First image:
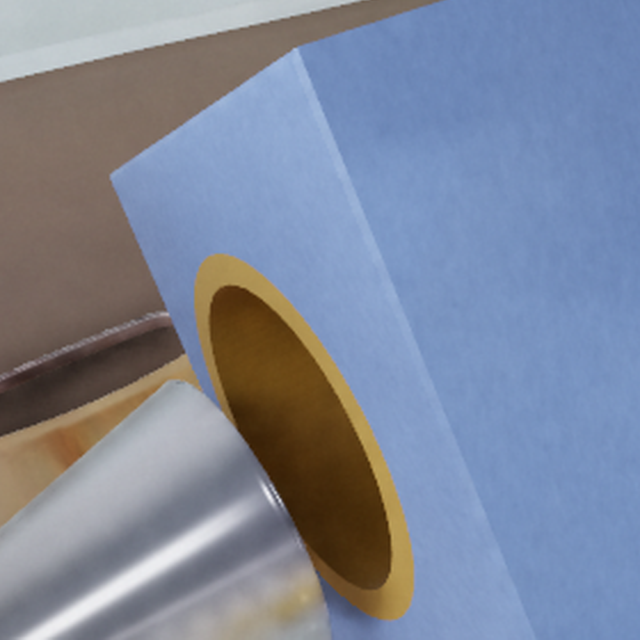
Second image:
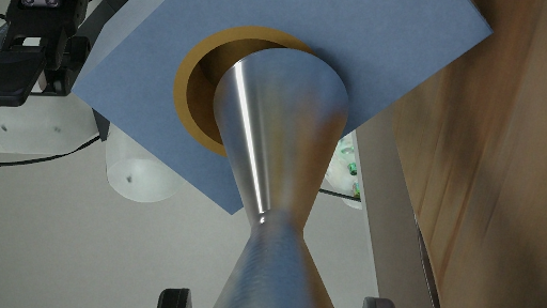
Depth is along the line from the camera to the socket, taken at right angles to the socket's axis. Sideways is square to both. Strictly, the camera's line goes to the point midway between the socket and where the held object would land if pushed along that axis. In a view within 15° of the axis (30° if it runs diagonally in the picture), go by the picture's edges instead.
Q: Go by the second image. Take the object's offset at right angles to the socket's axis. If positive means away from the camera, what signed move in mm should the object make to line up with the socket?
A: +2.7 mm
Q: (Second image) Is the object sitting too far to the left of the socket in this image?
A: No
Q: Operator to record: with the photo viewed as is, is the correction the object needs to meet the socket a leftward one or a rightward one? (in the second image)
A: Leftward
